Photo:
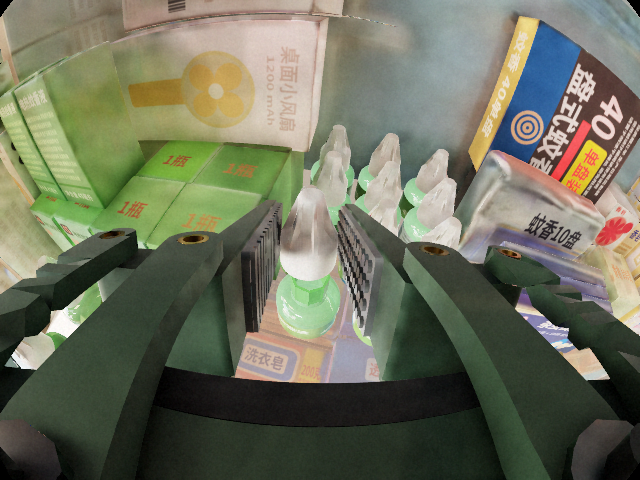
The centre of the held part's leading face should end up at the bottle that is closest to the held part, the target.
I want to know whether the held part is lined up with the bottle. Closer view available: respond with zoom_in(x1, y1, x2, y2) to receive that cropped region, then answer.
zoom_in(200, 140, 380, 320)
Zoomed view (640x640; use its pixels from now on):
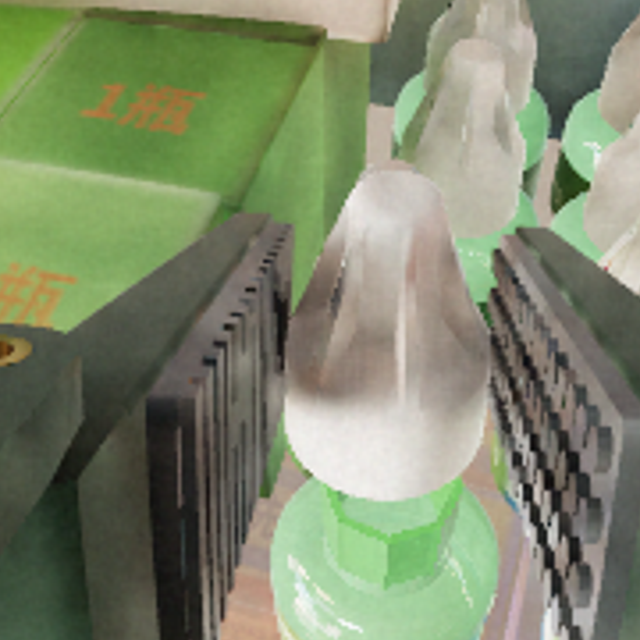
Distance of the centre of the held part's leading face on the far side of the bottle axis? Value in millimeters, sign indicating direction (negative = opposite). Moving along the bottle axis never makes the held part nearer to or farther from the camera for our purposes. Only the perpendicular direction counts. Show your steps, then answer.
Leading end at (384,418), bottle at (392,480)
Gap along the axis ≈ 16.5 mm
Pushed straight on, it lands at (379,479)
Its miss has a component of 0.1 px away from the camera
Scale that way ≈ 5.7 px/mm
Offset = 0.1 / 5.7 = 0.0 mm
Answer: 0.0
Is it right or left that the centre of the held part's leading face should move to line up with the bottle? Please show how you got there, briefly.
Leading end at (384,418), bottle at (392,480)
Gap along the axis ≈ 16.5 mm
Pushed straight on, it lands at (379,479)
Its miss has a component of 13.0 px left
Scale that way ≈ 6.63 px/mm
Offset = 13.0 / 6.63 = 2.0 mm
Answer: Right
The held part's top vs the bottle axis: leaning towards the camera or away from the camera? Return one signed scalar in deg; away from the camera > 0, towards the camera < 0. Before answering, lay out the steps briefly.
Leading end at (384,418)
30 mm back along its center line: (394,255)
If it were straight, that would be at (396,267)
The difference has a component of 12.5 px away from the camera
At about 6.42 px/mm, that's 12.5 / 6.42 = 1.9 mm
Its top leans asin(1.9 / 30) = 4° that way, so its leading end points towards the camera
Answer: 4
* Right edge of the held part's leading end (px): (483,426)
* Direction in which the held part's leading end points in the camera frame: [-0.07, 0.66, 0.74]
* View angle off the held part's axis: 38 degrees
